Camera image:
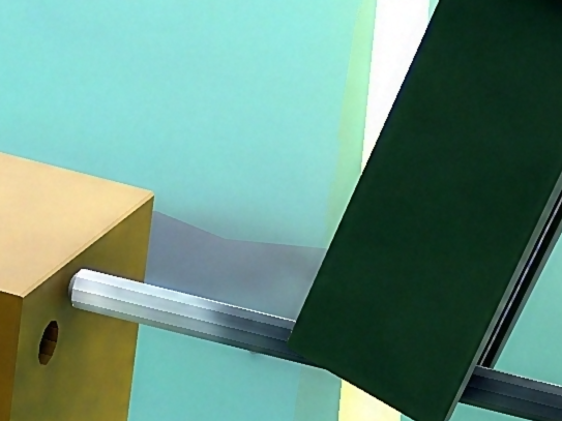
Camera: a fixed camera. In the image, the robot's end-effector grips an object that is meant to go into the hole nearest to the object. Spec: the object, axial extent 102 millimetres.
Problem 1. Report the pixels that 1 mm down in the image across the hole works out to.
7.4
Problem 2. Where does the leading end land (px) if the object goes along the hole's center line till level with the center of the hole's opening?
(67, 285)
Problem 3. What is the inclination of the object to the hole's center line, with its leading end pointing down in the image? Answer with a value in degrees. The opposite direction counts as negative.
+1
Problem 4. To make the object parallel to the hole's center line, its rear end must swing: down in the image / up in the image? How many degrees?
Down, 1°
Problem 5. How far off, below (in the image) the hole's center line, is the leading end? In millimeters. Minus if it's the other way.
-8.3
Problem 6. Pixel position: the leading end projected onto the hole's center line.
(54, 344)
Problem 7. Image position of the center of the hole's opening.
(48, 343)
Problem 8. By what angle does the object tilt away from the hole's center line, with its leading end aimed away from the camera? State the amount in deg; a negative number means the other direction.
+1
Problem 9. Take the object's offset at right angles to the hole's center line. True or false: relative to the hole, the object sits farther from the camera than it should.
True
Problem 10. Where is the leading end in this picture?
(73, 286)
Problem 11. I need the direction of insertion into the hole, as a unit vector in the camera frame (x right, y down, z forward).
[-0.93, -0.24, 0.27]
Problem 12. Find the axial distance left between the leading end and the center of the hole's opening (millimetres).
0.8 mm
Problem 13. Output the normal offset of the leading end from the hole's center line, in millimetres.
8.4 mm
